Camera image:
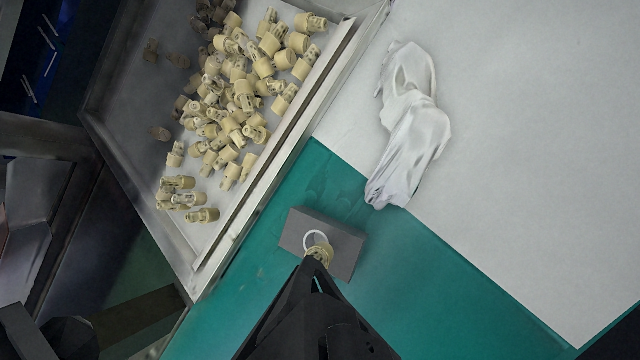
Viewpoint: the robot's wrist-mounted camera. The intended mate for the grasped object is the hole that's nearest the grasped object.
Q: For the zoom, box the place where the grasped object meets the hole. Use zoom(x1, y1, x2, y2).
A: zoom(270, 200, 370, 300)
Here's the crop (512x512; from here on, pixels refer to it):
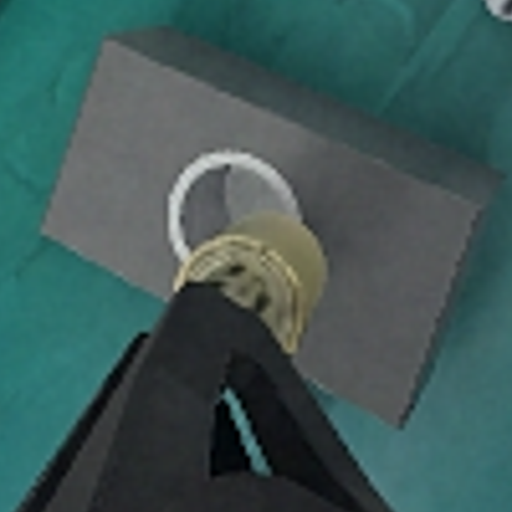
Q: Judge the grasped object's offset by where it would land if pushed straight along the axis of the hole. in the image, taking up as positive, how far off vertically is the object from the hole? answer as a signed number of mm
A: -3 mm
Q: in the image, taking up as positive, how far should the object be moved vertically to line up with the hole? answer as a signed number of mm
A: +3 mm
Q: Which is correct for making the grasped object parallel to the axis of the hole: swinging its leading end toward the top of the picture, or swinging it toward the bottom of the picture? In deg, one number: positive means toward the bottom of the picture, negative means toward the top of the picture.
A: 3
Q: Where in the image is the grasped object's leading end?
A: (272, 265)
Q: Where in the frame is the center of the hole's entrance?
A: (233, 223)
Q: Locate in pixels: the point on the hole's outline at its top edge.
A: (233, 163)
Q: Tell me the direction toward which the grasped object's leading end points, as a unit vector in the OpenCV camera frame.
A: [0.31, 0.00, 0.95]
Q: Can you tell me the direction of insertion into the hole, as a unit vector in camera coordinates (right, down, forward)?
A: [0.36, 0.04, 0.93]
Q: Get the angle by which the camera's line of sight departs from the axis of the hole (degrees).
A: 27°
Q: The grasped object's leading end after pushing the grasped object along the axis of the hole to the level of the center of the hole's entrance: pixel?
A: (295, 246)
